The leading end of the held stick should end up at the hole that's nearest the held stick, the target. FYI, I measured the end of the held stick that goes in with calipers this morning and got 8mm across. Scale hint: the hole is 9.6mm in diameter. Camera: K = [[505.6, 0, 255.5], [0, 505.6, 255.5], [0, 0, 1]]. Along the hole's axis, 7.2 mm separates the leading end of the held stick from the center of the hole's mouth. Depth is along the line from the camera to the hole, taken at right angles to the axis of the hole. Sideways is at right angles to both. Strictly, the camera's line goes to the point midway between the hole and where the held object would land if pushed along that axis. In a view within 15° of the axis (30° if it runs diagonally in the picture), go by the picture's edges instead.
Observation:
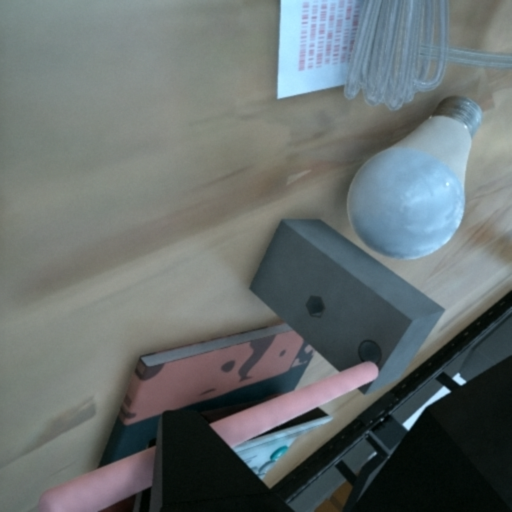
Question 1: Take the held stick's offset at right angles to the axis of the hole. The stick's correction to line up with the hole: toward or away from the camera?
Away

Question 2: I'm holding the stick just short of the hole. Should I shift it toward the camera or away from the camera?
I should shift it away from the camera.

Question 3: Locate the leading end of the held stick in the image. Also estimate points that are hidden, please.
[371, 369]

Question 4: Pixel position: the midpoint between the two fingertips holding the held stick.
[166, 432]

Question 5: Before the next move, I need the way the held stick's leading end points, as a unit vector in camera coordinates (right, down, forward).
[0.66, -0.04, 0.75]

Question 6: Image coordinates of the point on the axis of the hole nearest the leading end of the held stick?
[361, 356]

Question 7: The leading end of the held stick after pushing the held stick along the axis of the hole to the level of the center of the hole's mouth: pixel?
[379, 366]

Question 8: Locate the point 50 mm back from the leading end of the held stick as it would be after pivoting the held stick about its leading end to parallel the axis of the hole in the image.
[302, 400]
